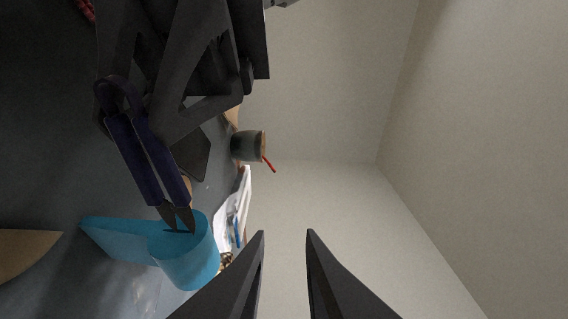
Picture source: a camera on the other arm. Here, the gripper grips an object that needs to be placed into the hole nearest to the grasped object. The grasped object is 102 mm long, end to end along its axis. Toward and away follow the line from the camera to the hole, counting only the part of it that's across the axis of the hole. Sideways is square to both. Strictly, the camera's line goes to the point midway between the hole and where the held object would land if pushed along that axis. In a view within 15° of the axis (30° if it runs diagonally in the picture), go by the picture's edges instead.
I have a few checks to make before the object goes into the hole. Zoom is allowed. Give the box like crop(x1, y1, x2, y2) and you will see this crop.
crop(140, 130, 280, 270)
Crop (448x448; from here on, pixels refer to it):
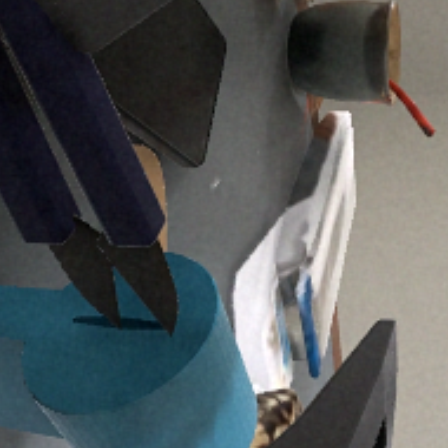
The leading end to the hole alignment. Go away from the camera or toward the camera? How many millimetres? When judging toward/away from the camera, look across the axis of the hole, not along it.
Away, 8 mm
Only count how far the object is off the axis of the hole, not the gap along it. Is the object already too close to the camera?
Yes
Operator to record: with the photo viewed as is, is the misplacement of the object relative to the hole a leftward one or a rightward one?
Rightward
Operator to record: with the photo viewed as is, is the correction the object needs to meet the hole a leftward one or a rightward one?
Leftward
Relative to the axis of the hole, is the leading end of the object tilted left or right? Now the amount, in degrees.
0°
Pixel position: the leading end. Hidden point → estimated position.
(146, 333)
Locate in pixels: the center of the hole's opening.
(123, 323)
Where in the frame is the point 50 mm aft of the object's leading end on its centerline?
(62, 160)
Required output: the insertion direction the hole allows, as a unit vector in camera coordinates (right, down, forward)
[-0.01, 0.79, 0.61]
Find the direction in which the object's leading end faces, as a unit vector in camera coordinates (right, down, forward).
[-0.02, 0.80, 0.60]
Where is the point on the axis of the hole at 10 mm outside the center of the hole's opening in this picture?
(109, 295)
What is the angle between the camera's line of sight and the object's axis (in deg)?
39°
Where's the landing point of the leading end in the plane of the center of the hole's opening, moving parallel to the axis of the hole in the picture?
(150, 341)
